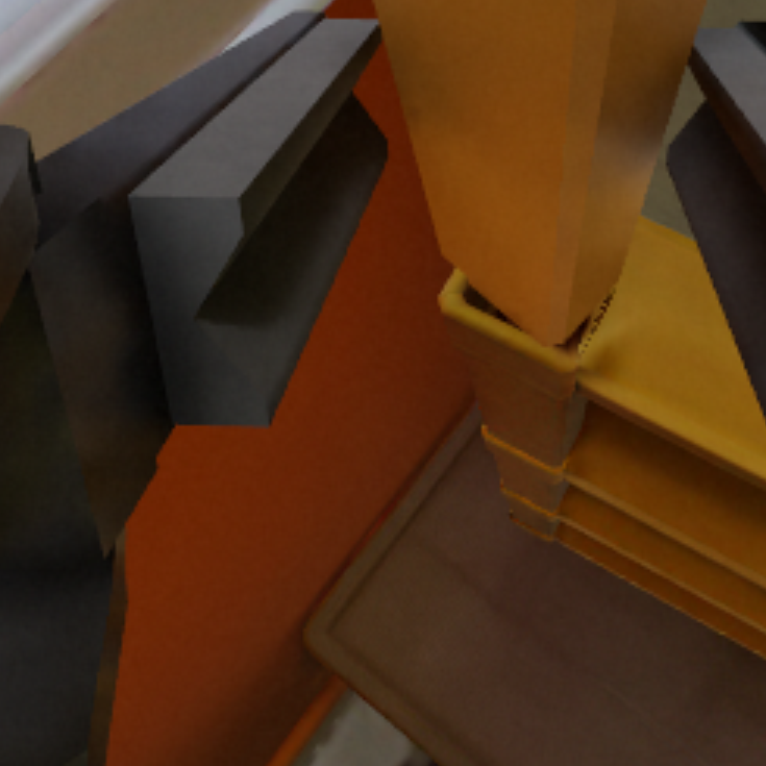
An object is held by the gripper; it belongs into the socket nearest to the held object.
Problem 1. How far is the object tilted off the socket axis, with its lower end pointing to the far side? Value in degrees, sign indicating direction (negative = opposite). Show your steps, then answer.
If it were straight, the object would be seen about 20° from end-on
It's seen about 18° from end-on
Its rear end leans 20 - 18 = 2° to the near side, so its lower end points to the far side
=> 2

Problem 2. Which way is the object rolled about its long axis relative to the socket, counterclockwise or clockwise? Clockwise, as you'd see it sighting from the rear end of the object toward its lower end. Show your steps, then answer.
Across its lower end, its midline runs from (486, 254) to (572, 325)
Matched to the socket, that would run from (479, 264) to (579, 315)
So it's rolled about 13° clockwise
=> clockwise
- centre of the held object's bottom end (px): (528, 289)
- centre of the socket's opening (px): (526, 294)
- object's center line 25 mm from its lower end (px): (529, 251)
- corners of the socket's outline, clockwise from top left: (493, 239), (595, 289), (562, 352), (457, 299)
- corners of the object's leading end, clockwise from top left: (509, 230), (594, 300), (549, 352), (463, 279)
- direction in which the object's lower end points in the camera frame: [0.01, 0.35, 0.94]
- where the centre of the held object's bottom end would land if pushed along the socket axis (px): (529, 295)
